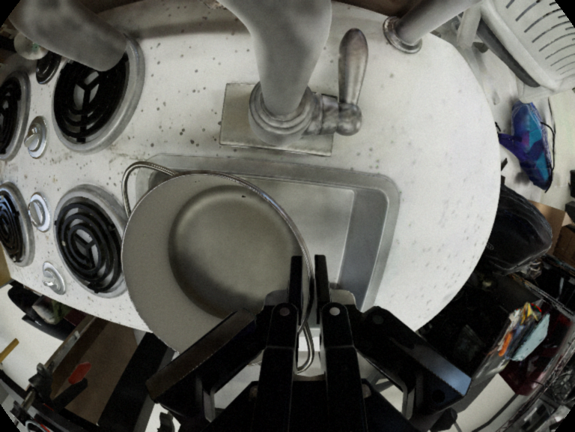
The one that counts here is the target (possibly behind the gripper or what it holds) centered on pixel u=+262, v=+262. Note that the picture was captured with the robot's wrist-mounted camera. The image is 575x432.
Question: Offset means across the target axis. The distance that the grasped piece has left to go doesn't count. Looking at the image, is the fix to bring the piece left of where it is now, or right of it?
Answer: The fix is to bring it right.
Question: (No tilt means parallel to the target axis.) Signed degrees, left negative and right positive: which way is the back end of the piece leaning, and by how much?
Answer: -11°
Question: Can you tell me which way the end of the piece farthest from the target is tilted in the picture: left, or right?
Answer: Left
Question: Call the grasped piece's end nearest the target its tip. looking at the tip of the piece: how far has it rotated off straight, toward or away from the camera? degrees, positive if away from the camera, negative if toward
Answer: +7°
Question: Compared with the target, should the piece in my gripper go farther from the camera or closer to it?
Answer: It should go farther from the camera.
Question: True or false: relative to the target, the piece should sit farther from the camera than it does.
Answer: True
